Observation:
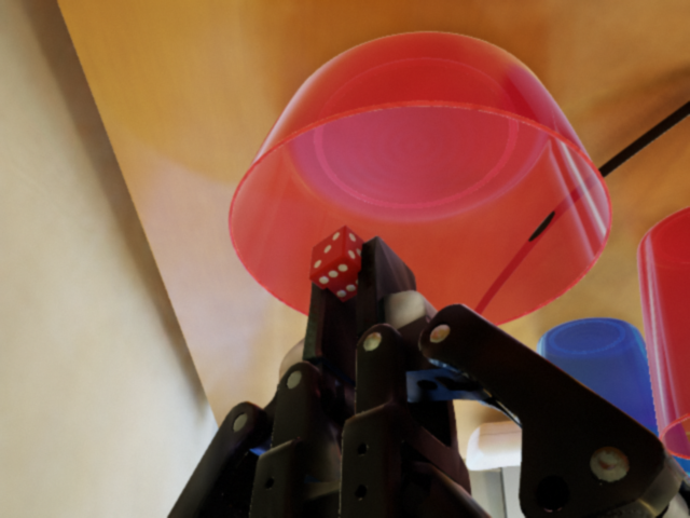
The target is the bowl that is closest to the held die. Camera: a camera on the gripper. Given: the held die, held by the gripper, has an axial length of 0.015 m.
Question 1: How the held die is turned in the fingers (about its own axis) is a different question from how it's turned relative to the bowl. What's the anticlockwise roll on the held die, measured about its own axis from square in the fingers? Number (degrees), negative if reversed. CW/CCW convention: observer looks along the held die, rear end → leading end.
5
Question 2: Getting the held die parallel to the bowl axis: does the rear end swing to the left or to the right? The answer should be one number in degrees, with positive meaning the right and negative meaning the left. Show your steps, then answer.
Leading end at [343, 248]
10 mm back along its center line: [342, 270]
If it were straight, that would be at [342, 275]
The difference has a component of 0.6 px to the right
At about 3.32 px/mm, that's 0.6 / 3.32 = 0.2 mm
Its rear end leans asin(0.2 / 10) = 1° that way, so its leading end points to the left
Answer: -1
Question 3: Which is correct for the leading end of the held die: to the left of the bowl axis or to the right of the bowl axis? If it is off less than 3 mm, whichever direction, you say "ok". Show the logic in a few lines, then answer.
Leading end at [343, 248], bowl at [413, 247]
Gap along the axis ≈ 5.8 mm
Pushed straight in, it lands at [344, 233]
Its miss has a component of 68.5 px to the left
Scale that way ≈ 3.12 px/mm
Offset = 68.5 / 3.12 = 22.0 mm
Answer: left
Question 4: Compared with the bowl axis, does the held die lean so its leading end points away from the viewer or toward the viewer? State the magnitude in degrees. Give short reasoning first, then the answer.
If it were straight, the held die would be seen about 54° from end-on
It's seen about 42° from end-on
Its rear end leans 54 - 42 = 12° toward the viewer, so its leading end points away from the viewer
Answer: away, 12 degrees
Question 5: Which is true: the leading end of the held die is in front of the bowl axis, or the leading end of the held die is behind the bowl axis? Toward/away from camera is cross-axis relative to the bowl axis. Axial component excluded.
in front
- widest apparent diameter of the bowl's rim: 377 px
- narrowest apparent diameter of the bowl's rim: 229 px
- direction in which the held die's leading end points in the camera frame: [0.03, -0.68, 0.74]
